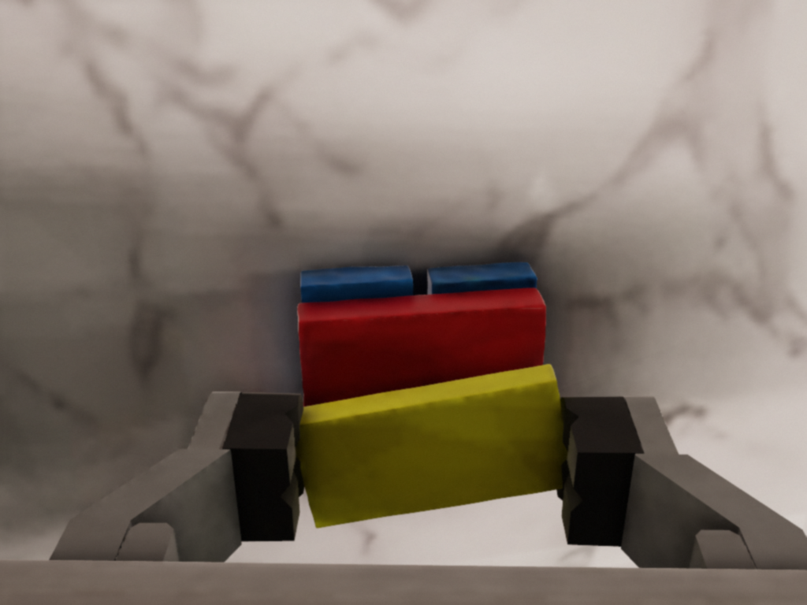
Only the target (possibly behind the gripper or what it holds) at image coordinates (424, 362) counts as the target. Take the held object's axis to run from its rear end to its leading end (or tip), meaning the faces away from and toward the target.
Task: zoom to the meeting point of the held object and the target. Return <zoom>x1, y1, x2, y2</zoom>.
<zoom>160, 90, 640, 570</zoom>
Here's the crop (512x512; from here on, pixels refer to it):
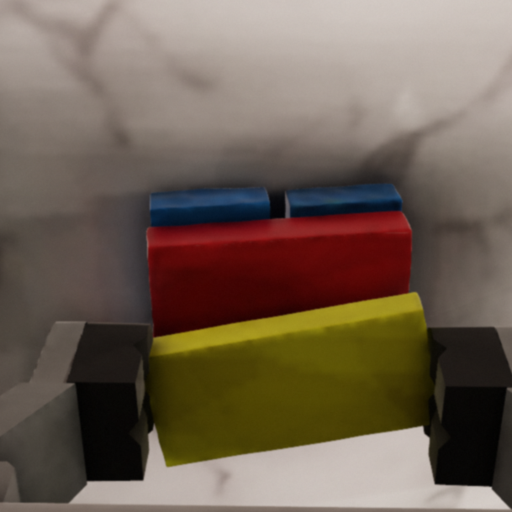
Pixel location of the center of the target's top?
(282, 290)
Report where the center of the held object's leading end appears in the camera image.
(290, 370)
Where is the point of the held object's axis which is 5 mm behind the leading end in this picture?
(290, 385)
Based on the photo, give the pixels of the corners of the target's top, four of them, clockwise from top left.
(144, 246), (415, 228), (408, 329), (153, 349)
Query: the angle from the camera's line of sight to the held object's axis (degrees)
28
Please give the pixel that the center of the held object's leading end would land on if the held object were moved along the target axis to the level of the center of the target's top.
(280, 327)
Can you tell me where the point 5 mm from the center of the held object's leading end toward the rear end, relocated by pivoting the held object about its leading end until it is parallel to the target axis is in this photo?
(294, 389)
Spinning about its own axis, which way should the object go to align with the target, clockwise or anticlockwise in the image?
It should go clockwise.
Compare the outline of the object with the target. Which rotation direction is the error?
Counterclockwise
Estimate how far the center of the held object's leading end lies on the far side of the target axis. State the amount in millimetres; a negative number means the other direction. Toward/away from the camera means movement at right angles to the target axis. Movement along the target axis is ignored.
7.2
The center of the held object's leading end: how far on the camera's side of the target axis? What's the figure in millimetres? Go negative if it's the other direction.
-7.2
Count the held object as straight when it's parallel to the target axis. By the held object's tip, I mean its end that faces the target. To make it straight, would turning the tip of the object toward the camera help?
Yes
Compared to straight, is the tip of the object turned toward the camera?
No
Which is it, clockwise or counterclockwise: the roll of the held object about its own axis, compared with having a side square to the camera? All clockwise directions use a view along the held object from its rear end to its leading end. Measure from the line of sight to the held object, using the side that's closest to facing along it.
Counterclockwise
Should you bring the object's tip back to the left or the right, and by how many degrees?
The left, 6°
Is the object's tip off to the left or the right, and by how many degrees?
The right, 6°
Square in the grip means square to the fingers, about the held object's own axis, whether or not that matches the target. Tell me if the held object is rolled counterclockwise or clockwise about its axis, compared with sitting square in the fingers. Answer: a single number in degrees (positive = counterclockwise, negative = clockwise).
11
